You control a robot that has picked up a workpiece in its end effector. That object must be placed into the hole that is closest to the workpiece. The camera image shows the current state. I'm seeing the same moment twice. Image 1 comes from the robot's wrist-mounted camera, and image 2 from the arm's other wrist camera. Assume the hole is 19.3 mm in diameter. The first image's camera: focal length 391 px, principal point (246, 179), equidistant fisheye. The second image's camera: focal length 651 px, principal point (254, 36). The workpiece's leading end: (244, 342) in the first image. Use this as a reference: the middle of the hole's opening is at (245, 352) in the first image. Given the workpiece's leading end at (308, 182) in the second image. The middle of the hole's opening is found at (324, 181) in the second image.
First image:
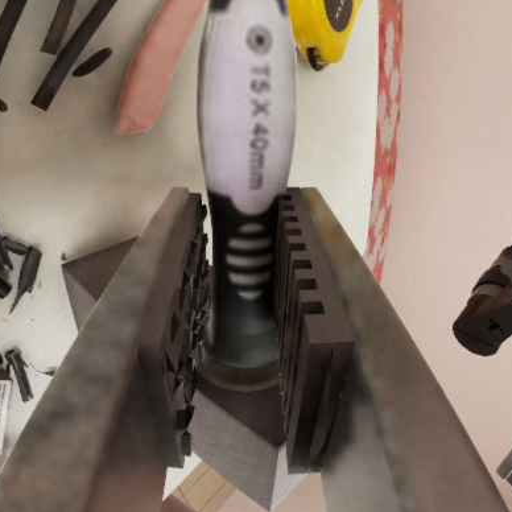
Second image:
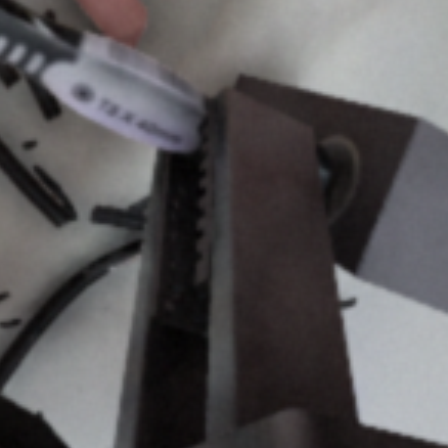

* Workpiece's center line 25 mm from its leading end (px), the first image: (246, 233)
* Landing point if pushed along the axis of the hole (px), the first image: (244, 360)
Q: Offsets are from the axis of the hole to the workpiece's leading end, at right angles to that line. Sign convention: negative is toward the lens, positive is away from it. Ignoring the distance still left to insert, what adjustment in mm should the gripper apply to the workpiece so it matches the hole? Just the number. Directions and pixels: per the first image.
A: 2.4
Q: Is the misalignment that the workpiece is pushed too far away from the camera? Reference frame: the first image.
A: No
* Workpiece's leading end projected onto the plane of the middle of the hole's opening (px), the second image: (325, 190)
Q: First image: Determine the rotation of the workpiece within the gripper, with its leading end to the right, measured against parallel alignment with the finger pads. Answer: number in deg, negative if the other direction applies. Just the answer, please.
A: 0
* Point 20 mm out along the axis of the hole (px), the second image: (258, 149)
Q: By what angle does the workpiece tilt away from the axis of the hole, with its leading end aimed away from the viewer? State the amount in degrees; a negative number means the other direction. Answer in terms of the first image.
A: -1
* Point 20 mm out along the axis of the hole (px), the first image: (246, 276)
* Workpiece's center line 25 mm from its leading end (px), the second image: (220, 138)
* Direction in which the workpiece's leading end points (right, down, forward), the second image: [0.78, 0.46, 0.42]
